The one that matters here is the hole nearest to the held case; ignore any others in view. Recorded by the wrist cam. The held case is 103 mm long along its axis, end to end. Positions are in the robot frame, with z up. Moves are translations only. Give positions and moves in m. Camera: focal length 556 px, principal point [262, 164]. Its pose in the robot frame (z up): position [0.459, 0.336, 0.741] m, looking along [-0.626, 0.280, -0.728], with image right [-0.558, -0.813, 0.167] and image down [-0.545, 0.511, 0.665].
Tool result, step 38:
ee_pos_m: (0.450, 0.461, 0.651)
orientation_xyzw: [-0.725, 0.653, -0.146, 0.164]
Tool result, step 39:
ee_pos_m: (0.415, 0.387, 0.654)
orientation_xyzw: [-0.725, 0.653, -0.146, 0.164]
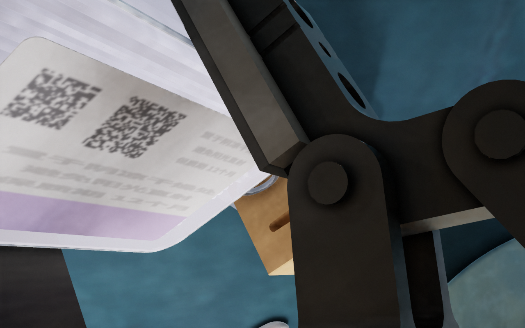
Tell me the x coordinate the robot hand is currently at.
0.415
